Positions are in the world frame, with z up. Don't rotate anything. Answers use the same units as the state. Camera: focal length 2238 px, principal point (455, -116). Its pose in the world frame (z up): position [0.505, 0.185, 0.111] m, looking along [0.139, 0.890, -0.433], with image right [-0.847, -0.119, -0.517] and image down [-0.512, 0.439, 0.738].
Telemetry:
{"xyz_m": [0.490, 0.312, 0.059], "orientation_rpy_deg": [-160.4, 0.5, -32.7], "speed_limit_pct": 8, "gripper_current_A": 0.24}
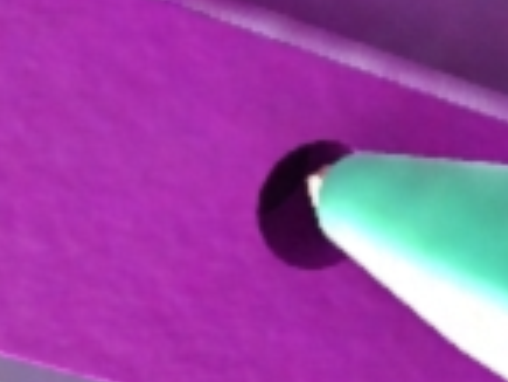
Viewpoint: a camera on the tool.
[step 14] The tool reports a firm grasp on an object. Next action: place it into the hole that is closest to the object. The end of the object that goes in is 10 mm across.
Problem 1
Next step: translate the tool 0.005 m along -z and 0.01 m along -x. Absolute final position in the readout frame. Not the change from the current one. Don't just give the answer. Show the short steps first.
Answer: Now at [0.490, 0.312, 0.059]
Move by [-0.010, 0.000, -0.005]
x: 0.490 - 0.010 = 0.480
y: 0.312 + 0.000 = 0.312
z: 0.059 - 0.005 = 0.054
So: [0.480, 0.312, 0.054]
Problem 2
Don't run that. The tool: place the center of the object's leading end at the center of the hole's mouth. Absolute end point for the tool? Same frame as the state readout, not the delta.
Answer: [0.489, 0.316, 0.059]
